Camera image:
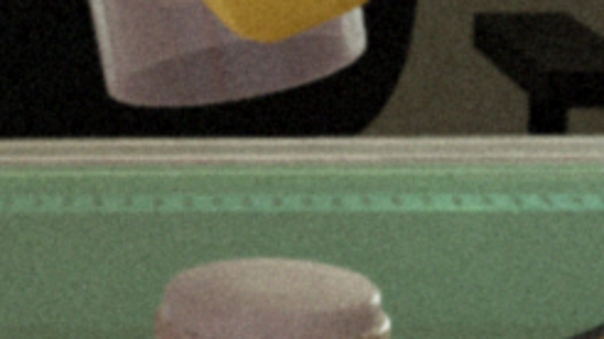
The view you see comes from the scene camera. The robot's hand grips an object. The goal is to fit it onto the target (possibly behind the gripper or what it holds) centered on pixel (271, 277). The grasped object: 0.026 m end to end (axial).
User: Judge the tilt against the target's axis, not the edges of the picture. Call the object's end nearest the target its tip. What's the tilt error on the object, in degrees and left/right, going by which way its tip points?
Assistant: 11° right
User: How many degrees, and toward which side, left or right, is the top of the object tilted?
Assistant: 11 degrees, left
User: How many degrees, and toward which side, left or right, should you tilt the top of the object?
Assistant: 11 degrees, right
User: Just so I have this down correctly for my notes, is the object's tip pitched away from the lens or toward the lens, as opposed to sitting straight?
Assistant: Away
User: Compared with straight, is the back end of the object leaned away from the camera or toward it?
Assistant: Toward the camera
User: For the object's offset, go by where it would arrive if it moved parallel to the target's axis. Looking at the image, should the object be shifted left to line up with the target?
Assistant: No
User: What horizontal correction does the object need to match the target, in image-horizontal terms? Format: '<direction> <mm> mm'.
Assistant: right 4 mm
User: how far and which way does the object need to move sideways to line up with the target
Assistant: 4 mm right
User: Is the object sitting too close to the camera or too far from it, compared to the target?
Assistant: Too far
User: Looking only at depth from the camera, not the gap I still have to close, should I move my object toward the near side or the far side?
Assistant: Toward the near side.
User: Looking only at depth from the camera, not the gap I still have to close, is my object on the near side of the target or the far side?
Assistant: It's on the far side.
